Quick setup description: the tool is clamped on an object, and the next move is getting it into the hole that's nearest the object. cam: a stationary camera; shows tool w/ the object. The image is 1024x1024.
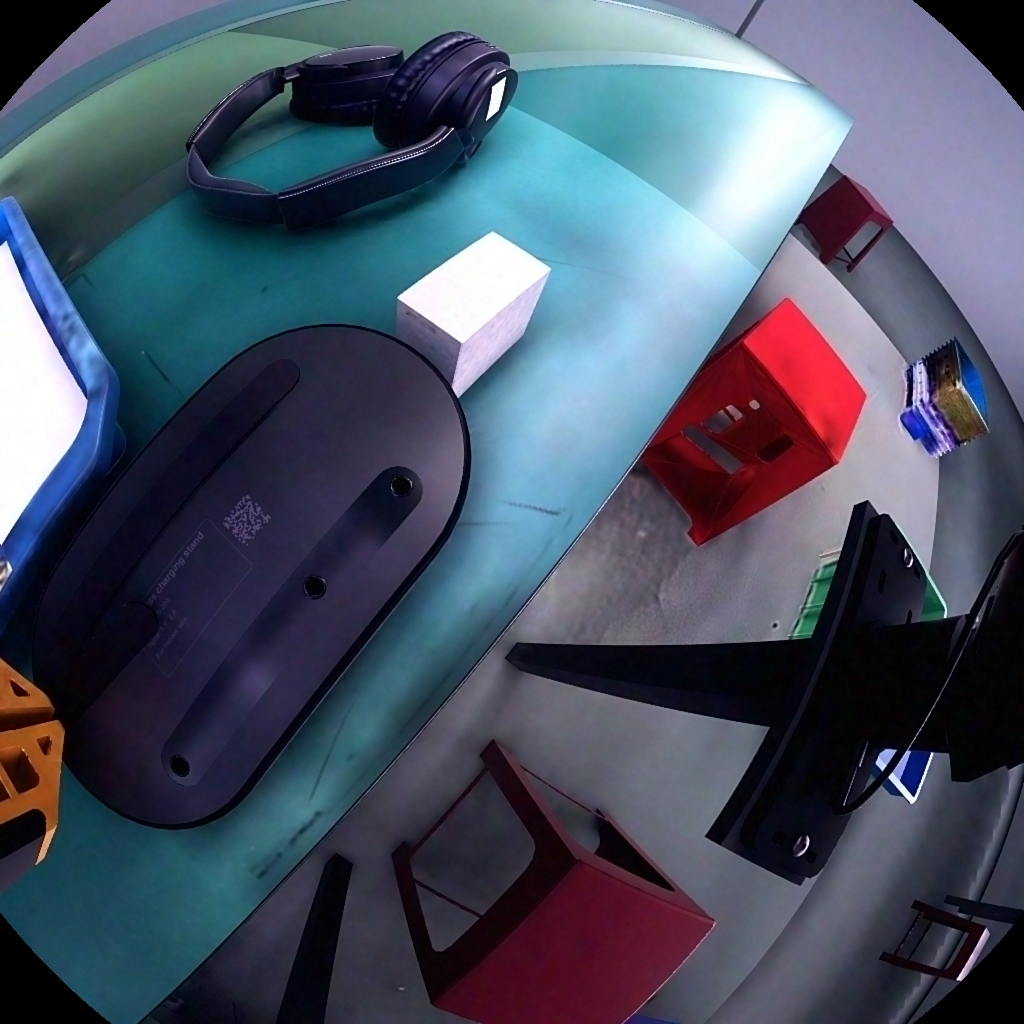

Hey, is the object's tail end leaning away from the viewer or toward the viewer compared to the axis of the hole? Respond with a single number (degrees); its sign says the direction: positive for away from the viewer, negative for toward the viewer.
4
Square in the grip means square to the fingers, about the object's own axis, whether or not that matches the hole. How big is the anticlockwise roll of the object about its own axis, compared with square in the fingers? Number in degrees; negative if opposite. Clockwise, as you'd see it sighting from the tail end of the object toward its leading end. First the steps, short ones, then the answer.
Across its leading end, its midline runs from (142, 598) to (161, 620)
Square in the fingers, that would run from (145, 598) to (159, 621)
So it's rolled about 28° clockwise
Final answer: -28
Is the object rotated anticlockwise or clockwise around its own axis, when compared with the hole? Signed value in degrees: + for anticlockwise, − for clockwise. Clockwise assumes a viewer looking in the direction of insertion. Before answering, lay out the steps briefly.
Across its leading end, its midline runs from (142, 598) to (161, 620)
Matched to the hole, that would run from (145, 598) to (159, 621)
So it's rolled about 28° clockwise
Final answer: -28
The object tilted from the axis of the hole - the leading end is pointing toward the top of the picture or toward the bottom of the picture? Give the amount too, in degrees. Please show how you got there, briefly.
Leading end at (151, 609)
50 mm back along its center line: (59, 710)
If it were straight, that would be at (75, 732)
The difference has a component of 25.7 px toward the top of the picture
At about 3.35 px/mm, that's 25.7 / 3.35 = 7.7 mm
Its tail end leans asin(7.7 / 50) = 9° that way, so its leading end points toward the bottom of the picture
Final answer: Down, 9°
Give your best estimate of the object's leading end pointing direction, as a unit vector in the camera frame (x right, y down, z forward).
[0.70, -0.62, 0.36]
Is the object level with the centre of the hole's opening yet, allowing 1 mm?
No
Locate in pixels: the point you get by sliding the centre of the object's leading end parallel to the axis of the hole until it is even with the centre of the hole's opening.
(422, 322)
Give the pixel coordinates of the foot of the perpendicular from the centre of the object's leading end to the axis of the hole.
(150, 608)
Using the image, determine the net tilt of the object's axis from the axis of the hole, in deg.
10°
